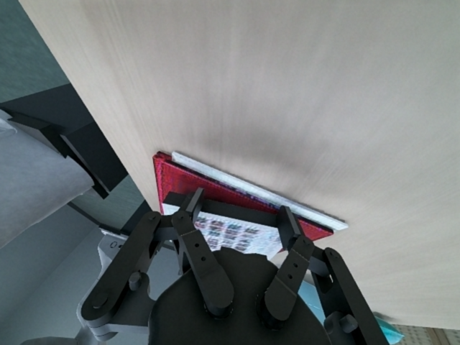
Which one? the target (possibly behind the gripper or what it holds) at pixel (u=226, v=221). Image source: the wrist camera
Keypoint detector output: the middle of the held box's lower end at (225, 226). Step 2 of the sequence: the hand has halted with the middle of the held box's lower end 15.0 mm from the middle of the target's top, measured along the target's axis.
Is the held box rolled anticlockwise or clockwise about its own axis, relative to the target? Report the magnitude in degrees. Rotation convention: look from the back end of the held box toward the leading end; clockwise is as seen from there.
Anticlockwise, 8.6 deg

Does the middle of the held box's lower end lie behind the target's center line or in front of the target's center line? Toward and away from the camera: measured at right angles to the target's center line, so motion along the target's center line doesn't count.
In front

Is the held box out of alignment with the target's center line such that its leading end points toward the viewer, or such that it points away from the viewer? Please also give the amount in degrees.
Away, 6.3 deg

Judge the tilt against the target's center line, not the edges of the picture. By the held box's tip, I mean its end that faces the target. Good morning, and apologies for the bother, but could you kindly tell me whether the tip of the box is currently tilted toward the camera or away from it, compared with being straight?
Away

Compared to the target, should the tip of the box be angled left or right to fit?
Right.

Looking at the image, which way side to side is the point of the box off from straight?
Left

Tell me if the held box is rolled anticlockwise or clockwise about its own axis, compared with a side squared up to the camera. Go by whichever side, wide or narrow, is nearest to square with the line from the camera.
Clockwise
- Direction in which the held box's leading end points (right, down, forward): [0.13, -0.65, 0.75]
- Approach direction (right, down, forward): [0.27, -0.69, 0.67]
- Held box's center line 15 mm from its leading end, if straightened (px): (222, 237)
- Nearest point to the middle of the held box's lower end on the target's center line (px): (223, 230)
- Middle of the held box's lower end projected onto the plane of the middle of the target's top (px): (228, 216)
